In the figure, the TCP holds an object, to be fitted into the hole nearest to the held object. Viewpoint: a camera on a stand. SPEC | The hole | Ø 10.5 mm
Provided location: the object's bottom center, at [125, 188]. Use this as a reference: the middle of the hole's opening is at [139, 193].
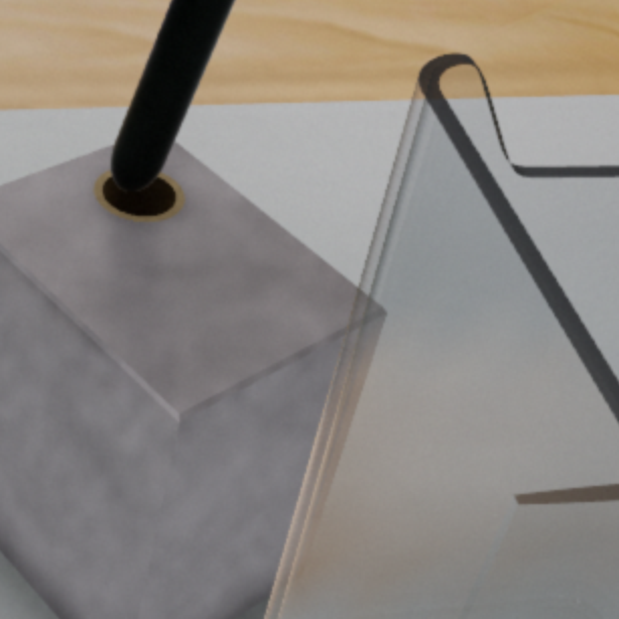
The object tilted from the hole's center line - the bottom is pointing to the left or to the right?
Left
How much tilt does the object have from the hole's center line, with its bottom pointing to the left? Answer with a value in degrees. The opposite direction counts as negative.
11
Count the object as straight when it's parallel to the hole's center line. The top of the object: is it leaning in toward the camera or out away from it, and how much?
Out away from the camera, 2 degrees
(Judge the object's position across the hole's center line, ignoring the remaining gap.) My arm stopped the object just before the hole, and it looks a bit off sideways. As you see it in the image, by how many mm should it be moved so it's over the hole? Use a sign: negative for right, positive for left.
-2.1 mm
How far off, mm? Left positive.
2.1 mm
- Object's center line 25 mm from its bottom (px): [186, 41]
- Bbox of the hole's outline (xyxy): [102, 171, 176, 216]
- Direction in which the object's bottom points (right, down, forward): [-0.34, 0.73, 0.59]
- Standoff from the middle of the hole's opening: 0.5 mm
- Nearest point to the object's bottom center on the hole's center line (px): [139, 190]
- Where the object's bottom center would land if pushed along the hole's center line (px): [124, 190]
